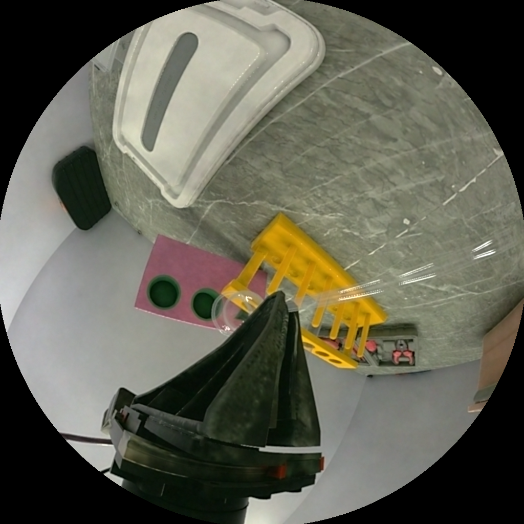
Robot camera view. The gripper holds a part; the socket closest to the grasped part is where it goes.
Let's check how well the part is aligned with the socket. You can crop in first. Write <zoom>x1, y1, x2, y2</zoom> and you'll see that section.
<zoom>90, 170, 400, 480</zoom>
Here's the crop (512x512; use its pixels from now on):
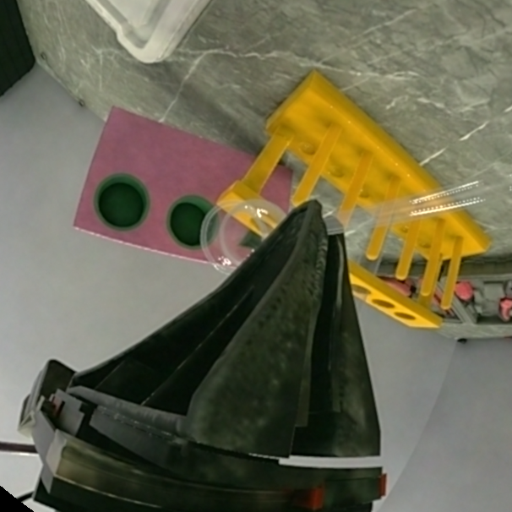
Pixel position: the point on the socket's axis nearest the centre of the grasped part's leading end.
[250, 203]
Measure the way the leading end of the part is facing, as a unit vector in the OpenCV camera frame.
[-0.63, 0.29, 0.72]
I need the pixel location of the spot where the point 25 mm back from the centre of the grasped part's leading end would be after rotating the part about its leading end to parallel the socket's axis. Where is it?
[258, 235]
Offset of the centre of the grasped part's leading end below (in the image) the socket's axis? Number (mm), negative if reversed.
18
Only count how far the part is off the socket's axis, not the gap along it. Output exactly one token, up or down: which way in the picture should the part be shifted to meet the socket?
up
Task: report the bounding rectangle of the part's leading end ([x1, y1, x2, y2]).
[200, 200, 266, 275]
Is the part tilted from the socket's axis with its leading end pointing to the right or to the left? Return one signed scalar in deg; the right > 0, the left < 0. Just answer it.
-6.7
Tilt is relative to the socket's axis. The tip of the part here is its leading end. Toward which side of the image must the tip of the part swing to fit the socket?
Right
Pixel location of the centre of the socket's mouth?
[193, 222]
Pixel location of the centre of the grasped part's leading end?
[235, 238]
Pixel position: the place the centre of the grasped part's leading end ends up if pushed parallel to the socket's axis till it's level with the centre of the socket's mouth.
[183, 243]
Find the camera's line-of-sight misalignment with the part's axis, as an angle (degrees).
30.0
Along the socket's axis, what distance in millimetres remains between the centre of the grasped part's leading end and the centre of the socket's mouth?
Unclear at this size: roughly 97 to 123 mm. A closer look would help.
